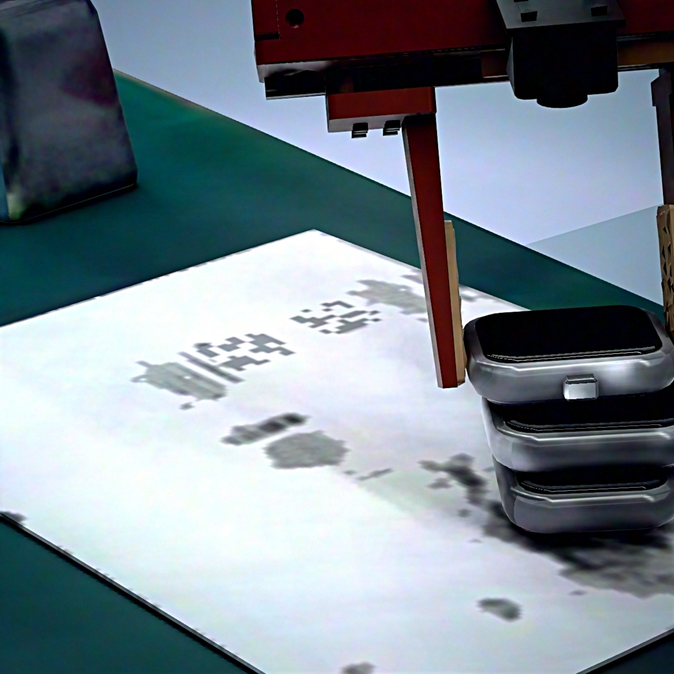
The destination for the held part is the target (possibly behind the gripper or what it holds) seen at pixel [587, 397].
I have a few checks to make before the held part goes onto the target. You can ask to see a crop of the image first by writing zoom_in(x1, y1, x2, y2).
zoom_in(334, 290, 674, 630)
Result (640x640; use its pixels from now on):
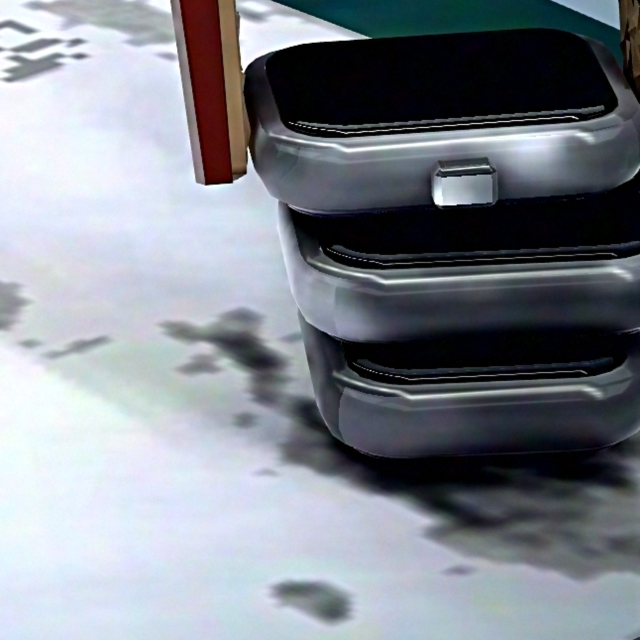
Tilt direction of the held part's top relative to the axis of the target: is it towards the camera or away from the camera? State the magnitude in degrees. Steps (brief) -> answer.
If it were straight, the held part would be seen about 67° from end-on
It's seen about 69° from end-on
Its top leans 69 - 67 = 2° away from the camera, so its lower end points towards the camera
=> Away, 2°
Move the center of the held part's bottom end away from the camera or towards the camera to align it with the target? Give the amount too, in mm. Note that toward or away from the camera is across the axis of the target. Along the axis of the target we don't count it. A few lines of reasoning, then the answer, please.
Lower end at (441, 176), target at (477, 201)
Gap along the axis ≈ 1.8 mm
Pushed straight on, it lands at (440, 188)
Its miss has a component of 12.6 px away from the camera
Scale that way ≈ 2.96 px/mm
Offset = 12.6 / 2.96 = 4.3 mm
=> Towards, 4.3 mm
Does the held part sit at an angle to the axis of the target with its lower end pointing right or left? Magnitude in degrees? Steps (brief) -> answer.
Lower end at (441, 176)
10 mm back along its center line: (439, 105)
If it were straight, that would be at (441, 106)
The difference has a component of 1.9 px left
At about 7.64 px/mm, that's 1.9 / 7.64 = 0.2 mm
Its top leans asin(0.2 / 10) = 1° that way, so its lower end points right
=> Right, 1°
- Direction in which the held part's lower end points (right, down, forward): [0.05, 0.94, 0.33]
